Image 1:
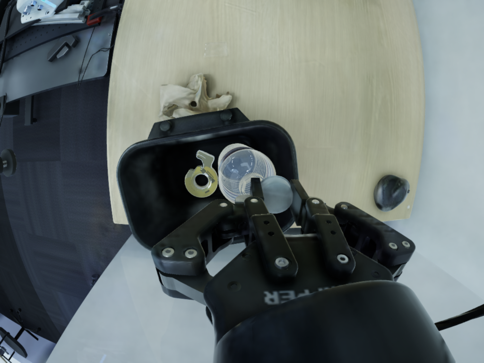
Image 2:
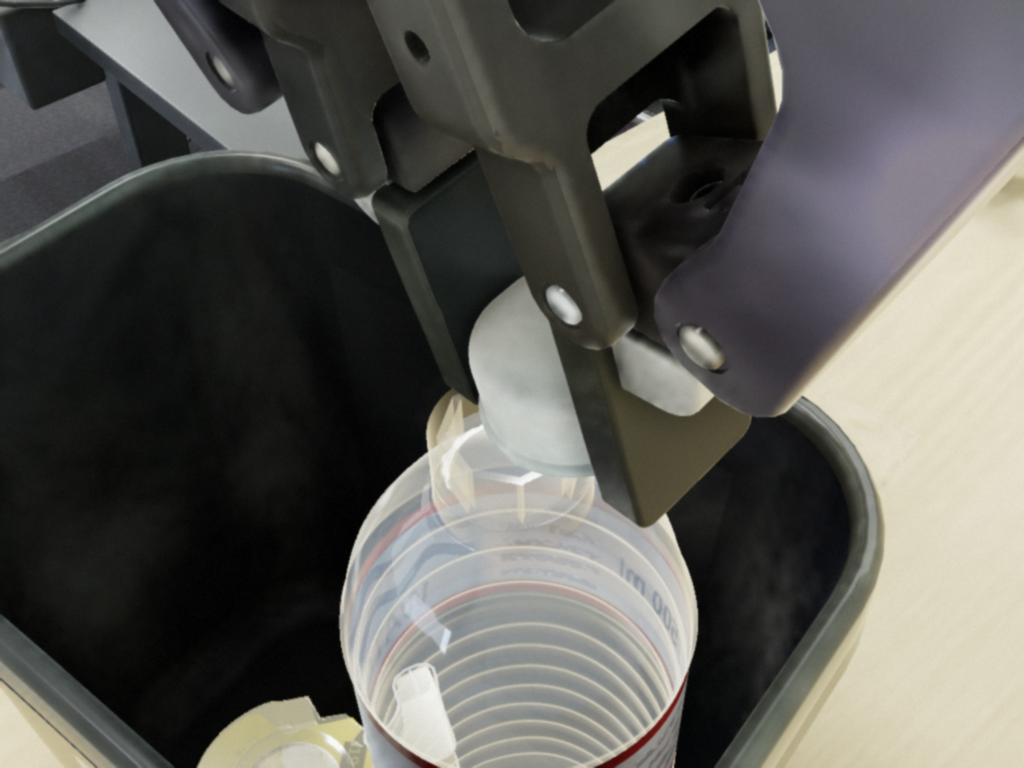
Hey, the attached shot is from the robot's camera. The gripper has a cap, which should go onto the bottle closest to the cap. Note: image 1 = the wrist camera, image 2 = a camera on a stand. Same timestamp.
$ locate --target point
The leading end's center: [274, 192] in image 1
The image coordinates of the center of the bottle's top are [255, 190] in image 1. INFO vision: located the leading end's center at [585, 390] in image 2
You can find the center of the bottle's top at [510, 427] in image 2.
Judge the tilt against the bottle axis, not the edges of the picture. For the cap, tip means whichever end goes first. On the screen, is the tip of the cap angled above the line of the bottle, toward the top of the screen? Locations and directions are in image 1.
Yes
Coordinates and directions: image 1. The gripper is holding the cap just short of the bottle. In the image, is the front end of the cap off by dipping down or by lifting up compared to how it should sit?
up
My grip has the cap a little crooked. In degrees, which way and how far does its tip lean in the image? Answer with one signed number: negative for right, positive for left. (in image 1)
-6°
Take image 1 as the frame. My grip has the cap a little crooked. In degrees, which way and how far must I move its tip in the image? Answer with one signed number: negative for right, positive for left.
6°
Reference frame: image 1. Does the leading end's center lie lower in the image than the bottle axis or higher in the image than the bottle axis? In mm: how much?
2.3 mm higher
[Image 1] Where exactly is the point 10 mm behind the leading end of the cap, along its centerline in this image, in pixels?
[275, 197]
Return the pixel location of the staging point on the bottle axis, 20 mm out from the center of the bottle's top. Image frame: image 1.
[259, 196]
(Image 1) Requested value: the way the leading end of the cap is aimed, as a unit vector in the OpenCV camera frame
[0.00, -0.39, 0.92]
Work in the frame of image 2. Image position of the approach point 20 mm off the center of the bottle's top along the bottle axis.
[506, 330]
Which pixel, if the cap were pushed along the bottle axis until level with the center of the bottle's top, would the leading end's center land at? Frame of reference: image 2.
[583, 466]
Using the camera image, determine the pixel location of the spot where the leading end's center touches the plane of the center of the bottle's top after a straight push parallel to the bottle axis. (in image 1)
[269, 187]
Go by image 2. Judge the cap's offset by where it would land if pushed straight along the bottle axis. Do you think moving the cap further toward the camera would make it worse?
Yes
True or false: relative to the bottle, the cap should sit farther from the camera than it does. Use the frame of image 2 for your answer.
True
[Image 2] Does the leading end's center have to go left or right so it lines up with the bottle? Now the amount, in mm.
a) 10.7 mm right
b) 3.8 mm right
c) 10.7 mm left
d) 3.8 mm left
c
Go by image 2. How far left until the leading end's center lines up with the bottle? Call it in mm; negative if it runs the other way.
10.7
